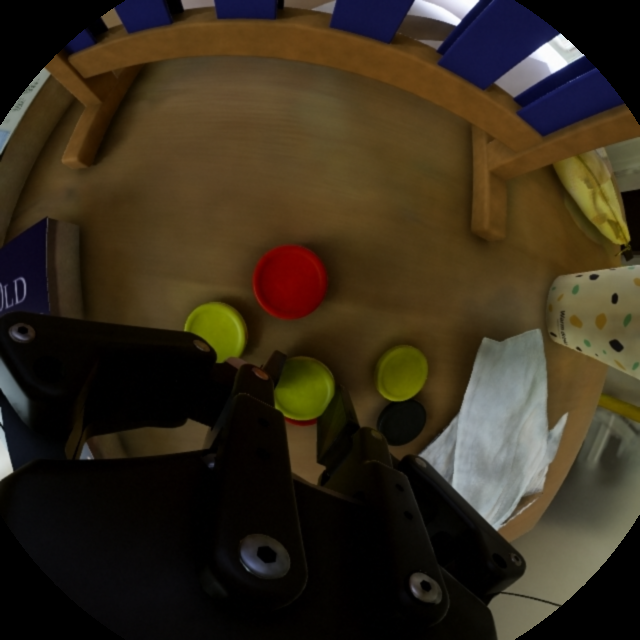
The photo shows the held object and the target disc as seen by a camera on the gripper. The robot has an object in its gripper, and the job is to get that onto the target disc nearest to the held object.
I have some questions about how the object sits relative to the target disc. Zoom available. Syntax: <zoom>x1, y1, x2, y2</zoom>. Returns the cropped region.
<zoom>220, 310, 370, 460</zoom>
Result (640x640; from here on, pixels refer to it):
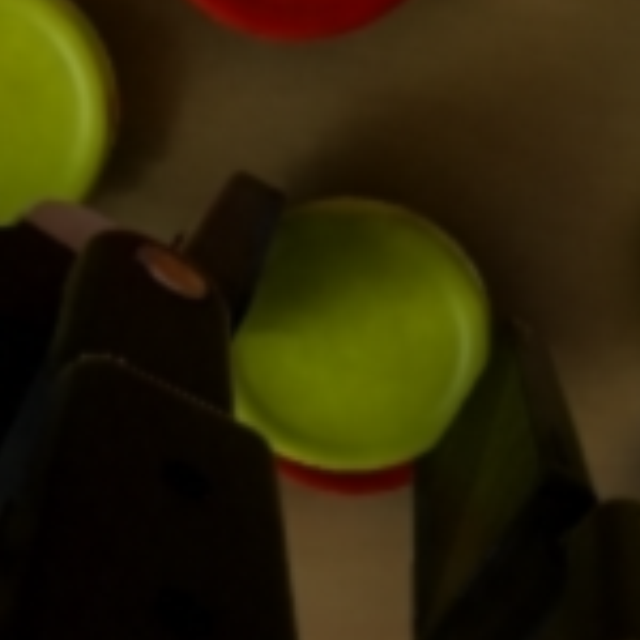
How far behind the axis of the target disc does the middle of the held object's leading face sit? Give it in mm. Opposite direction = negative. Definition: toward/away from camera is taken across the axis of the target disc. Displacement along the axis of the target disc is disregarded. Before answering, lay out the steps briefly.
Leading end at (350, 329), target disc at (363, 384)
Gap along the axis ≈ 2.5 mm
Pushed straight on, it lands at (348, 321)
Its miss has a component of 64.6 px toward the viewer
Scale that way ≈ 7.73 px/mm
Offset = 64.6 / 7.73 = 8.4 mm
Answer: -8.4
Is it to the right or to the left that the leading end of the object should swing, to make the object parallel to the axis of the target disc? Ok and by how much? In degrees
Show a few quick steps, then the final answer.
Leading end at (350, 329)
10 mm back along its center line: (347, 364)
If it were straight, that would be at (358, 364)
The difference has a component of 10.5 px to the left
At about 9.49 px/mm, that's 10.5 / 9.49 = 1.1 mm
Its tail end leans asin(1.1 / 10) = 6° that way, so its leading end points to the right
Answer: Left, 6 deg
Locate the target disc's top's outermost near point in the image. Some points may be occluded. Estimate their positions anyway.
(336, 261)
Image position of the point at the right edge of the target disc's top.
(494, 354)
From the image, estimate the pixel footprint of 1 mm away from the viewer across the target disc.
7.5
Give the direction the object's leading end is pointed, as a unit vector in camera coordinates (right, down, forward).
[-0.04, -0.13, 0.99]
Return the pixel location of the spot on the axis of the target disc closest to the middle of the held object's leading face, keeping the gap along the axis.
(365, 393)
